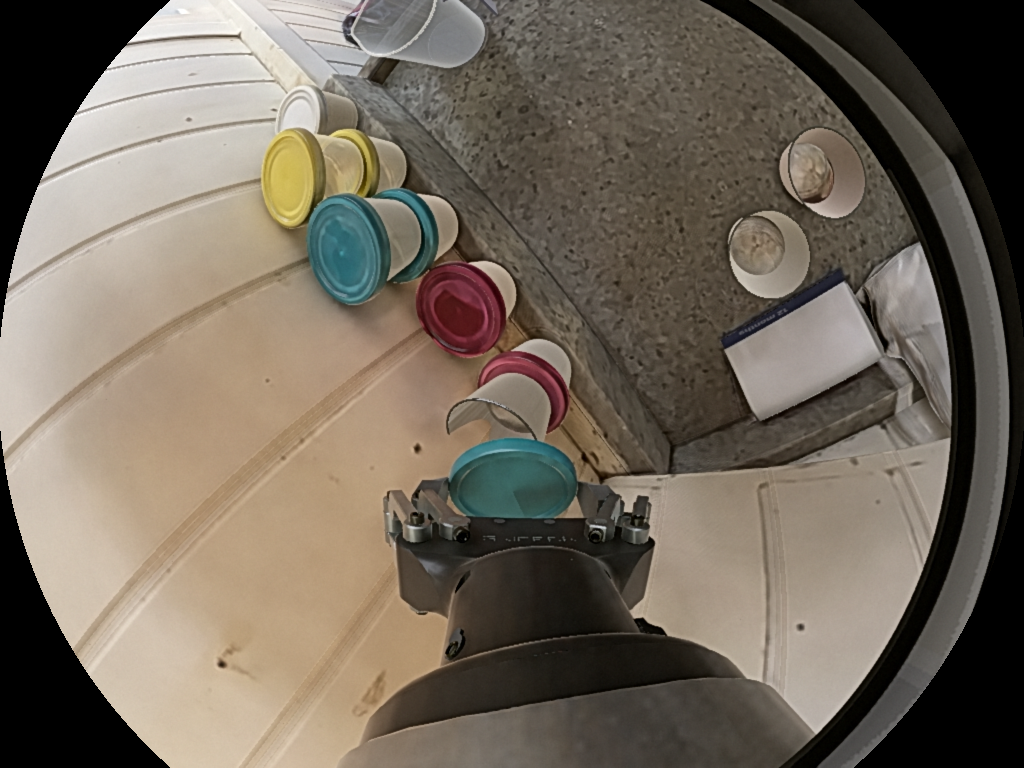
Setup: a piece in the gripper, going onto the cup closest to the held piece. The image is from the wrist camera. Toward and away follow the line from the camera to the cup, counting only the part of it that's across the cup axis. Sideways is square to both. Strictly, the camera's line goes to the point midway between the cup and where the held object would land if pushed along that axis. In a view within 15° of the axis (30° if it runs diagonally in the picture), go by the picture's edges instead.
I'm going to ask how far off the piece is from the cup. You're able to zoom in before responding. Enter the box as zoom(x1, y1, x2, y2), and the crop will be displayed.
zoom(400, 310, 750, 660)
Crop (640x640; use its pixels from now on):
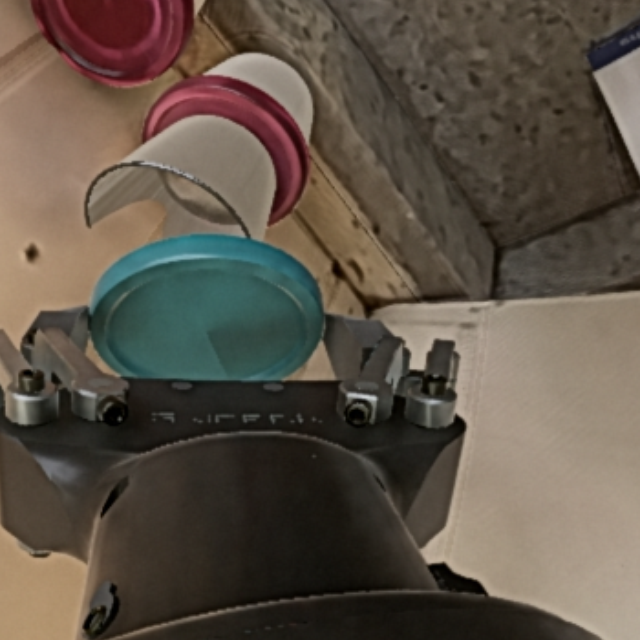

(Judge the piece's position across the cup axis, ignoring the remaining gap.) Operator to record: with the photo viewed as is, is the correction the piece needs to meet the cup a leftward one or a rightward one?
Leftward

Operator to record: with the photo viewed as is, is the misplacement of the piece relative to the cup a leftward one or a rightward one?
Rightward

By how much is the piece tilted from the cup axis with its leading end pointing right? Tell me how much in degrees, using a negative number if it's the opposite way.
-23

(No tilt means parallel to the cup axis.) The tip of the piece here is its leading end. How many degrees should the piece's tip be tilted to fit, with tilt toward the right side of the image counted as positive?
23°

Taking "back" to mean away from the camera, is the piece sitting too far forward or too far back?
too far forward

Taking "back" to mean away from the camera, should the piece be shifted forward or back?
back
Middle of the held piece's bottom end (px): (206, 317)
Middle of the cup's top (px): (165, 243)
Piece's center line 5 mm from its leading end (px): (206, 329)
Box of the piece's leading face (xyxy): [88, 234, 323, 381]
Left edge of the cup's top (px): (85, 192)
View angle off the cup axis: 50°
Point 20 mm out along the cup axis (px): (142, 276)
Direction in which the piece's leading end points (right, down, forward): [-0.02, -0.57, 0.82]
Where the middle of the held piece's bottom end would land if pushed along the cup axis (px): (239, 257)
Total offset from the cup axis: 31.4 mm
